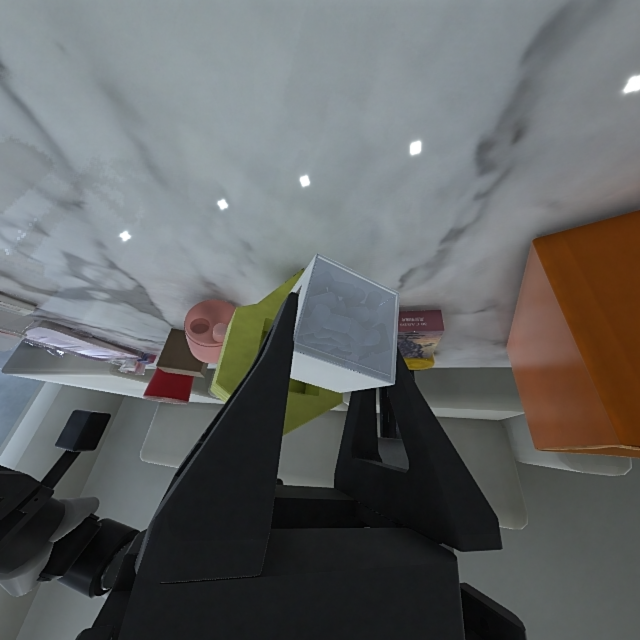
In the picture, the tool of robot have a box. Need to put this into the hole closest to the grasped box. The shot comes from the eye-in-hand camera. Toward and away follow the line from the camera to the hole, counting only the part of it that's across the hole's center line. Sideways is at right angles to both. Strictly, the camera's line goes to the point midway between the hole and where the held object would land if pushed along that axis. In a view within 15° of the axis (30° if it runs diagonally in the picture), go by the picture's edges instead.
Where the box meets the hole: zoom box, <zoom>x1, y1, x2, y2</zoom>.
<zoom>200, 280, 400, 480</zoom>
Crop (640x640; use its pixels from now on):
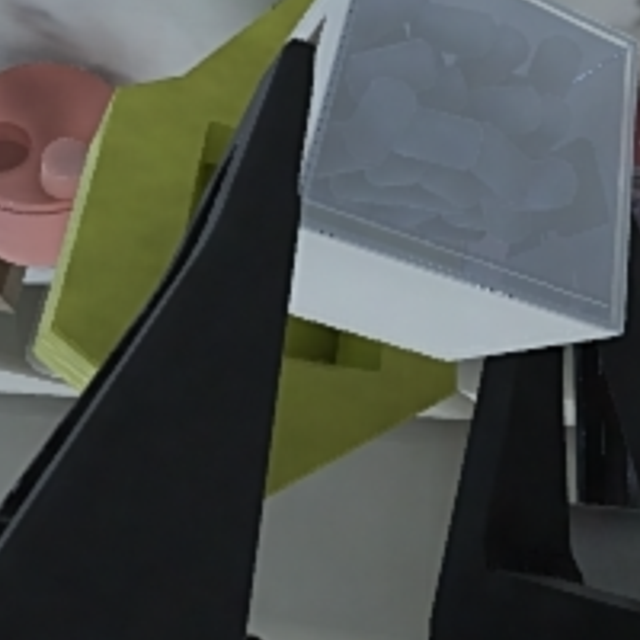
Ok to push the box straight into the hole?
Not yet. Swing the box's rear end 4 degrees away from the camera, pivoting on its leading end. Twist it 6 degrees counterclockwise, as seen from its rear end. Then guide it straight in.
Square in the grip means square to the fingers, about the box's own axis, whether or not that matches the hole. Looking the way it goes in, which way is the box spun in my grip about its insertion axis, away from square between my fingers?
Clockwise
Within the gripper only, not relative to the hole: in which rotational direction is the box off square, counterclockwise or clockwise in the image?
Clockwise
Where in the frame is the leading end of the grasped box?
[360, 204]
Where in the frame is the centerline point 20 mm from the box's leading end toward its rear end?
[412, 170]
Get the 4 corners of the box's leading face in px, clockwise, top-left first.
[276, 53], [483, 138], [448, 362], [201, 289]
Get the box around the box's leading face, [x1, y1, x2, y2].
[201, 53, 483, 362]
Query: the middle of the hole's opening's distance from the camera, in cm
15.6 cm
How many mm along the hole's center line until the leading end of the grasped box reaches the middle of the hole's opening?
31.4 mm
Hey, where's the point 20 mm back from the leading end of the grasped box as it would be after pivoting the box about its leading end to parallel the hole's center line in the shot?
[419, 167]
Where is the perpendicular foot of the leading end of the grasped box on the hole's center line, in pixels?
[361, 203]
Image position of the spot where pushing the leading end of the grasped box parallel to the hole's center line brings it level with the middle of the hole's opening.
[292, 245]
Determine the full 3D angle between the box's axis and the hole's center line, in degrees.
4 degrees
